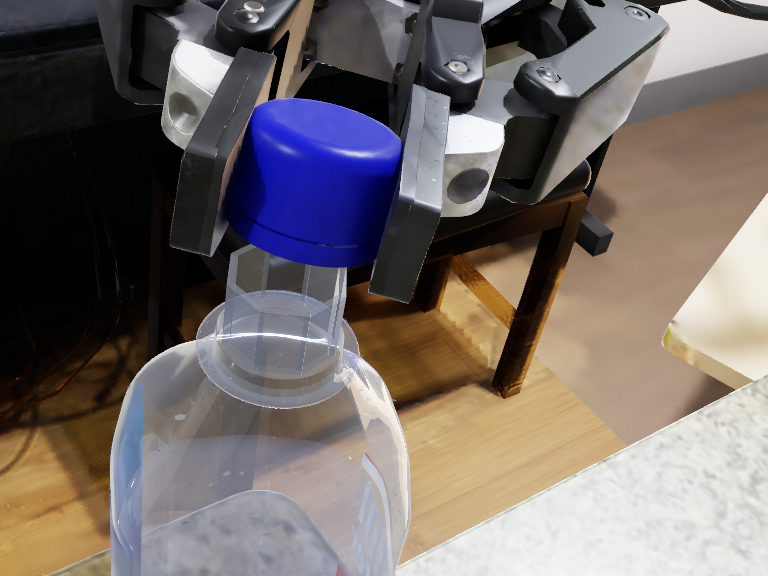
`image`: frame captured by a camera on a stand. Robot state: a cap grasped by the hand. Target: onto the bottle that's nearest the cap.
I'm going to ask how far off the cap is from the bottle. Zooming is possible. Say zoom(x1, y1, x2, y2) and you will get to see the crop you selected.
zoom(120, 100, 410, 390)
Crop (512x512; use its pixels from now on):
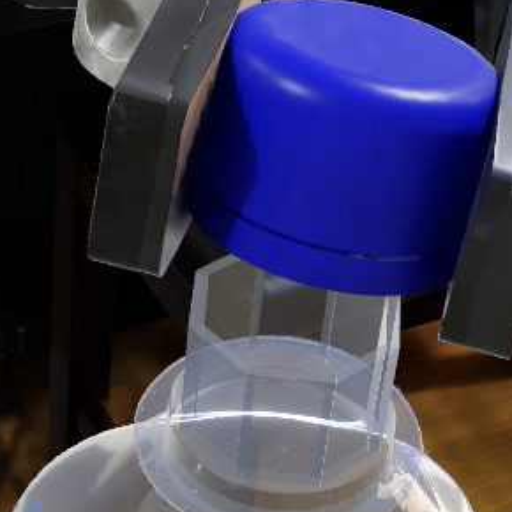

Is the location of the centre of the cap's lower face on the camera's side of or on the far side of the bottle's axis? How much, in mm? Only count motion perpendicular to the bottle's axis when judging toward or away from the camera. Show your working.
Lower end at (326, 228), bottle at (296, 307)
Gap along the axis ≈ 11.6 mm
Pushed straight on, it lands at (313, 313)
Its miss has a component of 3.2 px towards the camera
Scale that way ≈ 6.05 px/mm
Offset = 3.2 / 6.05 = 0.5 mm
Final answer: camera's side, 0.5 mm

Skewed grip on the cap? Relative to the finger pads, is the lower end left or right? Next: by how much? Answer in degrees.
left, 1°

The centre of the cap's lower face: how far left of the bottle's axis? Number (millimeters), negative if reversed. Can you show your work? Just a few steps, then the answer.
Lower end at (326, 228), bottle at (296, 307)
Gap along the axis ≈ 11.6 mm
Pushed straight on, it lands at (313, 313)
Its miss has a component of 17.3 px right
Scale that way ≈ 9.39 px/mm
Offset = 17.3 / 9.39 = 1.8 mm
Final answer: -1.8

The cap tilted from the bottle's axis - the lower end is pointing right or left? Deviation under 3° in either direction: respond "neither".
left

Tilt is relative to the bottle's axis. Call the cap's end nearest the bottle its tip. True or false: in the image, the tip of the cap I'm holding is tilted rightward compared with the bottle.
False

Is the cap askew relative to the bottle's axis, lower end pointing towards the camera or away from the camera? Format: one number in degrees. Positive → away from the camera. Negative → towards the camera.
-14

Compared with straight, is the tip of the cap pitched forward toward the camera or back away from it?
The tip is pitched forward toward the camera.

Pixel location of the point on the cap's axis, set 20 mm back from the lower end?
(372, 46)

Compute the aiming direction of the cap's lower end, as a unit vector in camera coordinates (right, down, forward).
[-0.26, 0.86, 0.43]

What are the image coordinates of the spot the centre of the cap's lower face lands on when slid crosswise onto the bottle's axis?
(308, 222)

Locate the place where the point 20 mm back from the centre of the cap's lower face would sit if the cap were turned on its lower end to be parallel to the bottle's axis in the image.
(350, 64)

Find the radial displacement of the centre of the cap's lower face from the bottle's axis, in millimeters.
1.9 mm
